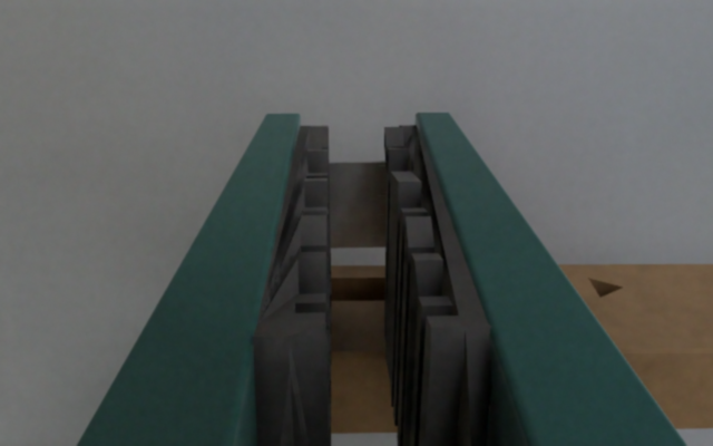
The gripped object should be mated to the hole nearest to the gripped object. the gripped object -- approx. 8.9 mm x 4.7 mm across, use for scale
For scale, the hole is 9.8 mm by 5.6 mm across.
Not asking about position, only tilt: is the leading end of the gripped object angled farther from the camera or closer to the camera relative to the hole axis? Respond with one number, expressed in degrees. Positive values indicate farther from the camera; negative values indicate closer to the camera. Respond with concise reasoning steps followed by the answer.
Leading end at x=354, y=236
10 mm back along its center line: x=354, y=175
If it were straight, that would be at x=355, y=169
The difference has a component of 5.0 px closer to the camera
At about 3.19 px/mm, that's 5.0 / 3.19 = 1.6 mm
Its back end leans asin(1.6 / 10) = 9° that way, so its leading end points farther from the camera
Final answer: +9
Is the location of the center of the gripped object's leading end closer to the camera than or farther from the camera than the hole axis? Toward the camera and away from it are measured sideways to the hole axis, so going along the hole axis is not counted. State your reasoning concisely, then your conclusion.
Leading end at x=354, y=236, hole at x=354, y=288
Gap along the axis ≈ 7.1 mm
Pushed straight in, it lands at x=353, y=279
Its miss has a component of 9.1 px farther from the camera
Scale that way ≈ 3.98 px/mm
Offset = 9.1 / 3.98 = 2.3 mm
Final answer: farther
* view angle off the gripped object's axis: 51 degrees
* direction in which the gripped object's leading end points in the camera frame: [0.00, 0.79, 0.61]
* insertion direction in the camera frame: [-0.01, 0.88, 0.48]
